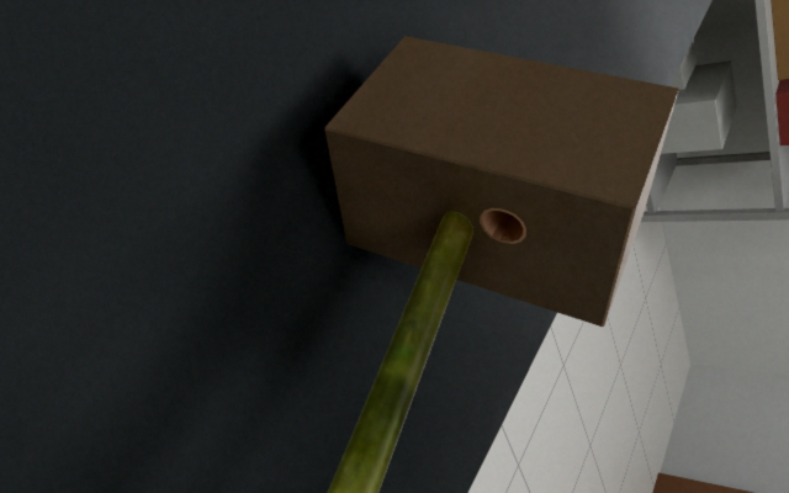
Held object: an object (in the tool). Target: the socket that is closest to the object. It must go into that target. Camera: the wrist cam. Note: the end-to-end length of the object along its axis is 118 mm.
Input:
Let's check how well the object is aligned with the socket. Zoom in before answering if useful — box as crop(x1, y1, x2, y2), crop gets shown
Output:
crop(380, 160, 560, 340)
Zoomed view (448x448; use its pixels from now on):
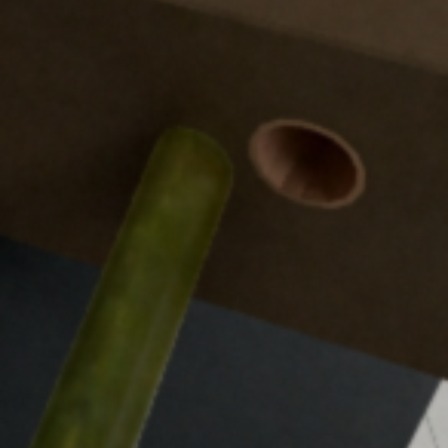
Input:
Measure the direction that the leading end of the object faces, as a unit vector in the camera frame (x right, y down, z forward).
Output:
[0.36, -0.69, 0.63]
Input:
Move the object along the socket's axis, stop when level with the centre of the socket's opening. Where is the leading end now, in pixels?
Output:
[200, 151]
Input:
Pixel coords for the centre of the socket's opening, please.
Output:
[306, 164]
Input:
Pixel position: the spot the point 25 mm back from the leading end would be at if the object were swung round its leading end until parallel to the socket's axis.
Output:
[70, 372]
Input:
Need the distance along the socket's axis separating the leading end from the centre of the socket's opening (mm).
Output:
1 mm
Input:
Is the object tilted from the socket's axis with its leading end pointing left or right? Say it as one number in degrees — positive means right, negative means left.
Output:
-4.9
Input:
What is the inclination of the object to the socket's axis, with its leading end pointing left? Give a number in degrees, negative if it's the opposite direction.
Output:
4.9
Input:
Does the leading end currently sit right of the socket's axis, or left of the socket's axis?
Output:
Left
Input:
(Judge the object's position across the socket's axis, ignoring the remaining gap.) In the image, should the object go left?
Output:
No
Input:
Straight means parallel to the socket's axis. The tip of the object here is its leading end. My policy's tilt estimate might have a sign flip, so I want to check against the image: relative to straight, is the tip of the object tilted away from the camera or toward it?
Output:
The tip is tilted away from the camera.
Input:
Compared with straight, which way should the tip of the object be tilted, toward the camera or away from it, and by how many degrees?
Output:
Toward the camera, 3.3°
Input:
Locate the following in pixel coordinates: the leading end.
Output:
[197, 155]
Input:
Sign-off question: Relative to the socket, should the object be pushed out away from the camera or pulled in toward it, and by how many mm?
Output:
In toward the camera, 5 mm
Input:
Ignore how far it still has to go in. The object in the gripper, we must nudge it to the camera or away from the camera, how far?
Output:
To the camera, 5 mm.
